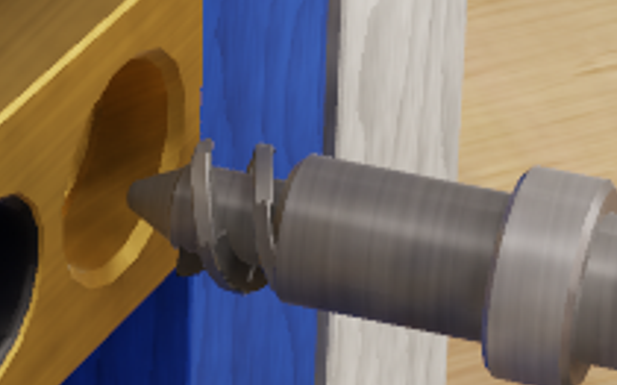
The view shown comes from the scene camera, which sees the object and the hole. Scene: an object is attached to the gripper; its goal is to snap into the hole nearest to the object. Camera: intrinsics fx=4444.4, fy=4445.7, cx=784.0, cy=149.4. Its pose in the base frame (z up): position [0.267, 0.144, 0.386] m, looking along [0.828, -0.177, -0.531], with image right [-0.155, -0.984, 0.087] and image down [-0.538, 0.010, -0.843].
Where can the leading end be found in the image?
x=129, y=194
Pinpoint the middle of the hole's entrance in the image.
x=120, y=167
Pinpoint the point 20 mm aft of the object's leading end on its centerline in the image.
x=371, y=243
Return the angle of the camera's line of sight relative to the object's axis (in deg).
74
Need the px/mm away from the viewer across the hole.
5.2
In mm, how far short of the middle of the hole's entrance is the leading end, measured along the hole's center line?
2 mm
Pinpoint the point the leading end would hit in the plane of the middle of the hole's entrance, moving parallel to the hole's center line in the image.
x=112, y=189
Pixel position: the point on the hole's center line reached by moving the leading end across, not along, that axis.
x=137, y=172
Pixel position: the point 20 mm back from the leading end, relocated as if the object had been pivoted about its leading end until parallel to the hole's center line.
x=356, y=263
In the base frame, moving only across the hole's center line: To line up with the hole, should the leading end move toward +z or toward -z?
+z
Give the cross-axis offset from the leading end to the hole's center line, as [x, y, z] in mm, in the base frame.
[1.1, -0.6, 1.4]
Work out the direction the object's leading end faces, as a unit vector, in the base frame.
[0.37, 0.93, 0.00]
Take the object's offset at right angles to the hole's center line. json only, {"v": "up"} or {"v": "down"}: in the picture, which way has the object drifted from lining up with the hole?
{"v": "down"}
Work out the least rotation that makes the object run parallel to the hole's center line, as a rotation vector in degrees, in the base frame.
[0, 0, -9]
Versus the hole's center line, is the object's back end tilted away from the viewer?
Yes
